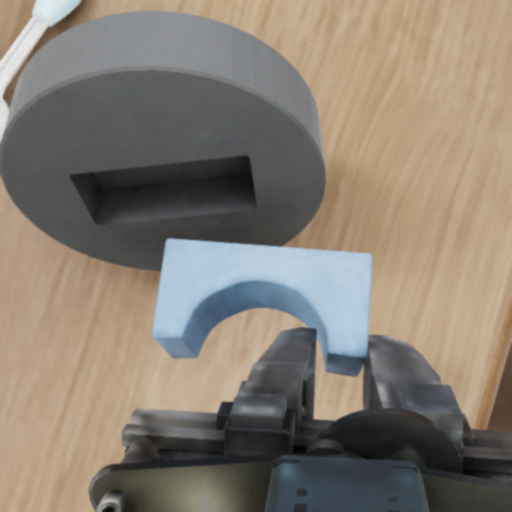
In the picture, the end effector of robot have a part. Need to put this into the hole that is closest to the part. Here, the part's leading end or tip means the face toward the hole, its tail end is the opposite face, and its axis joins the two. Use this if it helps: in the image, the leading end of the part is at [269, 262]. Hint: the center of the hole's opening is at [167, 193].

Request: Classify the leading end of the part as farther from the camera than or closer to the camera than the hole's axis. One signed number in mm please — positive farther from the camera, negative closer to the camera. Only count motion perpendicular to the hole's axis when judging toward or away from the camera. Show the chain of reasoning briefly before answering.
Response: Leading end at [269, 262], hole at [167, 193]
Gap along the axis ≈ 37.9 mm
Pushed straight in, it lands at [265, 170]
Its miss has a component of 25.3 px closer to the camera
Scale that way ≈ 1.77 px/mm
Offset = 25.3 / 1.77 = 14.3 mm
Answer: -14.3

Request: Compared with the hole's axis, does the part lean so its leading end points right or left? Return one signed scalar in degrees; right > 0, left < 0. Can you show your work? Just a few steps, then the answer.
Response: Leading end at [269, 262]
30 mm back along its center line: [257, 355]
If it were straight, that would be at [272, 350]
The difference has a component of 14.1 px left
At about 3.37 px/mm, that's 14.1 / 3.37 = 4.2 mm
Its tail end leans asin(4.2 / 30) = 8° that way, so its leading end points right
Answer: 8

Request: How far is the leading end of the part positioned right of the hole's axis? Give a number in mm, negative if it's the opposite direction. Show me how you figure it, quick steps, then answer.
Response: Leading end at [269, 262], hole at [167, 193]
Gap along the axis ≈ 37.9 mm
Pushed straight in, it lands at [265, 170]
Its miss has a component of 97.7 px right
Scale that way ≈ 2.79 px/mm
Offset = 97.7 / 2.79 = 35.0 mm
Answer: 35.0

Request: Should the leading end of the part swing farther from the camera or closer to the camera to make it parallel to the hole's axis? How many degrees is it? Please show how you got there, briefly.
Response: If it were straight, the part would be seen about 59° from end-on
It's seen about 70° from end-on
Its tail end leans 70 - 59 = 11° farther from the camera, so its leading end points closer to the camera
Answer: Farther, 11°

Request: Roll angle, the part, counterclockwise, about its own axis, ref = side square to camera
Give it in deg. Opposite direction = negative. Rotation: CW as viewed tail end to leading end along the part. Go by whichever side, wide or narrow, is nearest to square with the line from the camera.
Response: 8

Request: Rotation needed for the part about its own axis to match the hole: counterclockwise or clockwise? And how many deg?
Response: Counterclockwise, 2°
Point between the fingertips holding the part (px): [340, 367]
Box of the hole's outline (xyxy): [65, 155, 260, 225]
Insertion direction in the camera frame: [-0.02, -0.85, 0.53]
